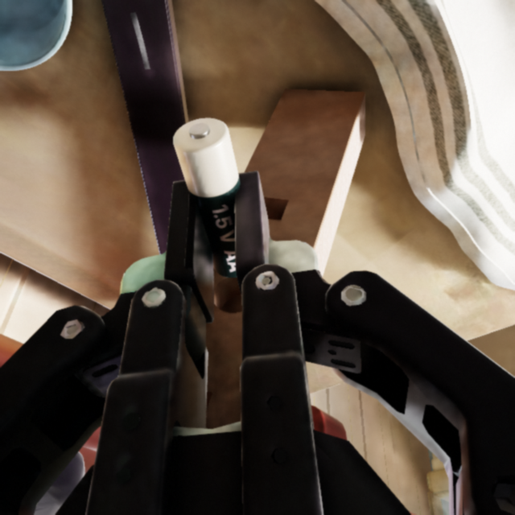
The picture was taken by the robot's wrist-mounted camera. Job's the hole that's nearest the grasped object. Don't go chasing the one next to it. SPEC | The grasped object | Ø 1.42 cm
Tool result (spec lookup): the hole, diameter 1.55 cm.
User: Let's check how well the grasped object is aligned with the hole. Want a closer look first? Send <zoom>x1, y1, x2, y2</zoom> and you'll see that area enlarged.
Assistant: <zoom>180, 110, 410, 340</zoom>
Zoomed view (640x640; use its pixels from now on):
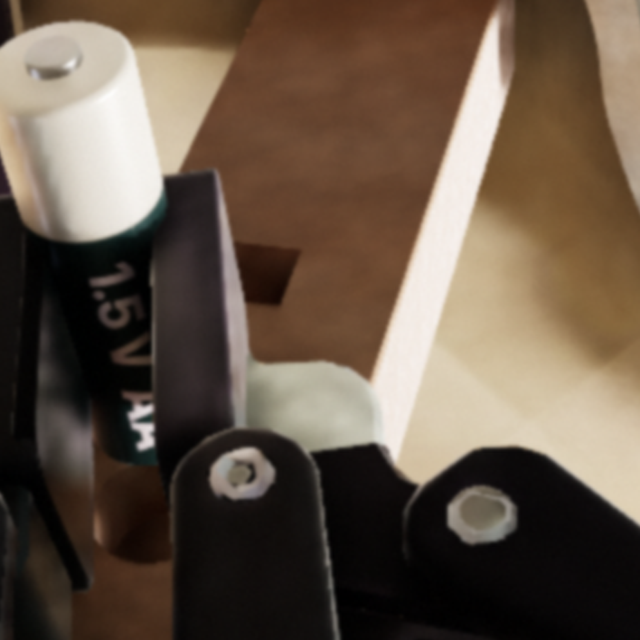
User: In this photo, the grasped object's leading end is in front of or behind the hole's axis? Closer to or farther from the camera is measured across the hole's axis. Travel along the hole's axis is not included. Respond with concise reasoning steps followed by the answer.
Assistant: Leading end at [153, 424], hole at [153, 509]
Gap along the axis ≈ 12.3 mm
Pushed straight in, it lands at [172, 488]
Its miss has a component of 14.3 px away from the viewer
Scale that way ≈ 6.53 px/mm
Offset = 14.3 / 6.53 = 2.2 mm
Answer: behind
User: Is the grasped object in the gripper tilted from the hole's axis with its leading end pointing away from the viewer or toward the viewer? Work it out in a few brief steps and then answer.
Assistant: If it were straight, the grasped object would be seen about 41° from end-on
It's seen about 43° from end-on
Its tail end leans 43 - 41 = 2° away from the viewer, so its leading end points toward the viewer
Answer: toward
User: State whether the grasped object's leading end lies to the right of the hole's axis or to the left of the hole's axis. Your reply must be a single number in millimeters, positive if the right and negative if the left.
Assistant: +2.9
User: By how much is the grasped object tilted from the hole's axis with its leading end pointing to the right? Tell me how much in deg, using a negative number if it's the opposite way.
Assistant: -1
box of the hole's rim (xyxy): [90, 458, 217, 563]
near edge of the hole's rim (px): [168, 560]
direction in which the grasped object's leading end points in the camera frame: [0.15, 0.67, 0.73]
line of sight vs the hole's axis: 38 degrees
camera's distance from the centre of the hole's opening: 17.1 cm
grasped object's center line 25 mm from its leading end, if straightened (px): [108, 269]
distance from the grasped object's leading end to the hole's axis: 3.6 mm
